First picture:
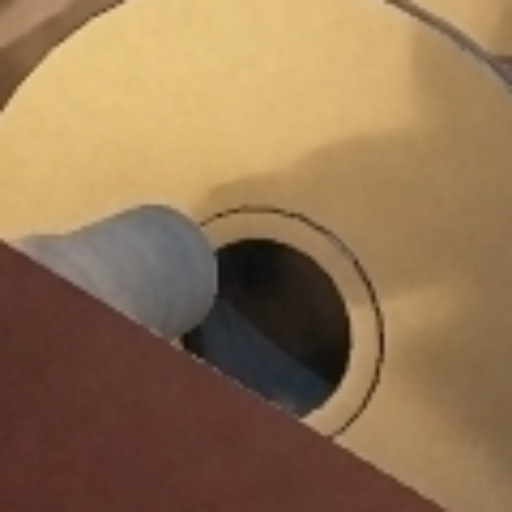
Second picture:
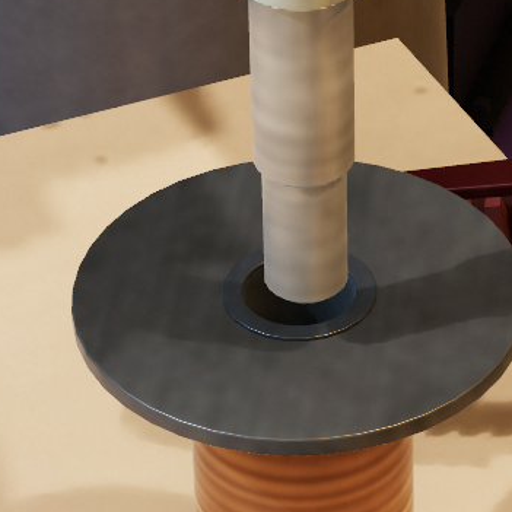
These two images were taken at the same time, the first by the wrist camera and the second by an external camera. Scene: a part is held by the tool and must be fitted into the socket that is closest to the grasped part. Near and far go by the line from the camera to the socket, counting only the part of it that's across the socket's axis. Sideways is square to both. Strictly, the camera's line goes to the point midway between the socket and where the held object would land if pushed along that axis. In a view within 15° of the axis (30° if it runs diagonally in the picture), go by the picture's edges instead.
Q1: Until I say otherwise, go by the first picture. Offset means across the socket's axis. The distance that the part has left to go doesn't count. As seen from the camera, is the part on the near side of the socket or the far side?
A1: far
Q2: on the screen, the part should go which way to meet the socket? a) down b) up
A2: a
